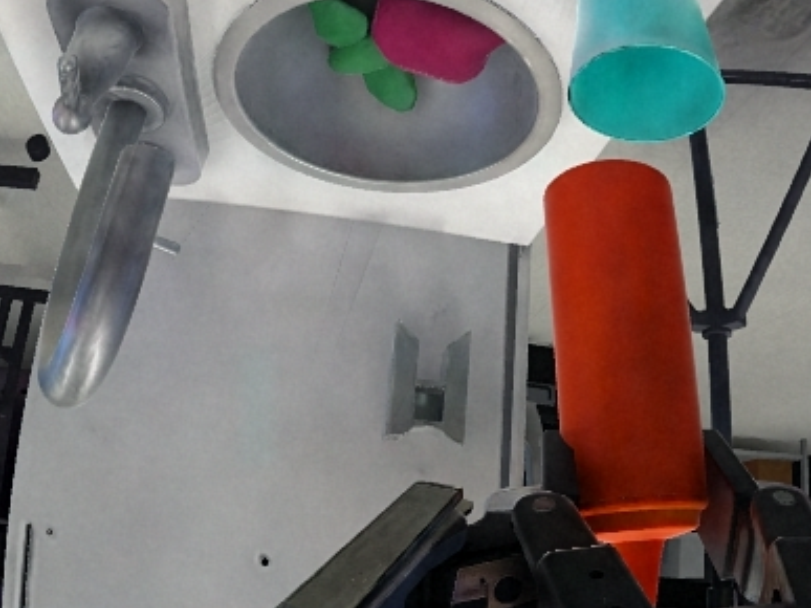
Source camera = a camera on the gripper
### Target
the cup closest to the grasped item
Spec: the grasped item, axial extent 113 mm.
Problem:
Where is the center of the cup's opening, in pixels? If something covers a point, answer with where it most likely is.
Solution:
(646, 97)
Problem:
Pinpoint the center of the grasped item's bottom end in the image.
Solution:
(607, 193)
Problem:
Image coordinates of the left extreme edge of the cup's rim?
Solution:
(571, 100)
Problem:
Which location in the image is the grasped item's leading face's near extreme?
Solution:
(603, 156)
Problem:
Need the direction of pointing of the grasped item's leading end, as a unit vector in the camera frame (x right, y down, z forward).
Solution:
[-0.03, -0.96, 0.27]
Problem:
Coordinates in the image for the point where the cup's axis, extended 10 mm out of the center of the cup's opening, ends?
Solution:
(649, 123)
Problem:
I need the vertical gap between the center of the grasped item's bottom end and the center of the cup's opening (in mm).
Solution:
36 mm
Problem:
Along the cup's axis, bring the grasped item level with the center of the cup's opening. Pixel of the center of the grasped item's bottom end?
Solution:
(603, 94)
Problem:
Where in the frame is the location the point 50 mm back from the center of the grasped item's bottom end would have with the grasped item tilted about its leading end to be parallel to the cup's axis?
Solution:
(609, 366)
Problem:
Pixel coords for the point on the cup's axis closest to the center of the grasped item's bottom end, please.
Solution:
(654, 196)
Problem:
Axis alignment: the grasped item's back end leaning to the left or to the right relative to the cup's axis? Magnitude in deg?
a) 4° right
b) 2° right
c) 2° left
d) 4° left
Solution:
a
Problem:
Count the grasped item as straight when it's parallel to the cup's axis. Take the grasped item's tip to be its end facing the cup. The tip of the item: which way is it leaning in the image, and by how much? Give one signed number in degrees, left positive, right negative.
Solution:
4°
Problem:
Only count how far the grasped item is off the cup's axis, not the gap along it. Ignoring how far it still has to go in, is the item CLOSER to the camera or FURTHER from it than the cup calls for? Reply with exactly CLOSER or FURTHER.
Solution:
CLOSER
